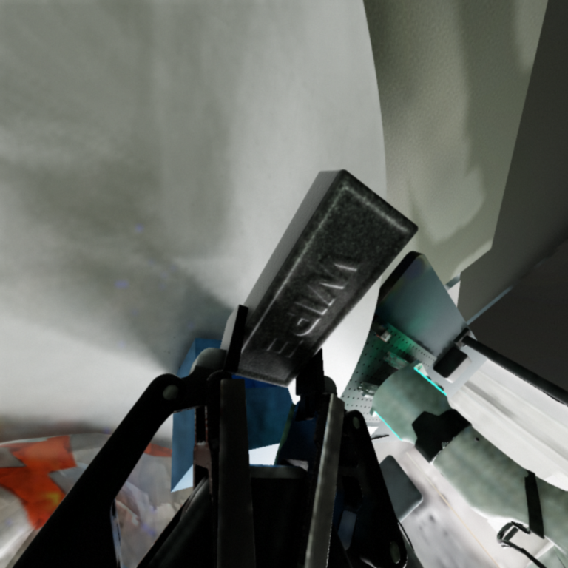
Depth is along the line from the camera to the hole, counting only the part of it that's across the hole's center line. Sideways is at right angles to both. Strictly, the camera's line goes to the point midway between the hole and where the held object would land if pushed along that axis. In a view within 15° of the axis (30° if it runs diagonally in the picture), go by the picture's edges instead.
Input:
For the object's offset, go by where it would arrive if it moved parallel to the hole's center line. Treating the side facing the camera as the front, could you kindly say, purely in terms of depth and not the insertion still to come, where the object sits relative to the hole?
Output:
In front of it

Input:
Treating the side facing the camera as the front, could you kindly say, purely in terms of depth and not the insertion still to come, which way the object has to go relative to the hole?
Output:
Toward the back

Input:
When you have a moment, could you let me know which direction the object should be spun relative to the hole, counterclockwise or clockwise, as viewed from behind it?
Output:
Counterclockwise

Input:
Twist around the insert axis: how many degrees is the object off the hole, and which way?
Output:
14°, clockwise

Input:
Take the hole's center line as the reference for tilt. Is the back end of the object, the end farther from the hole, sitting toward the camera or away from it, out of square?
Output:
Away from it
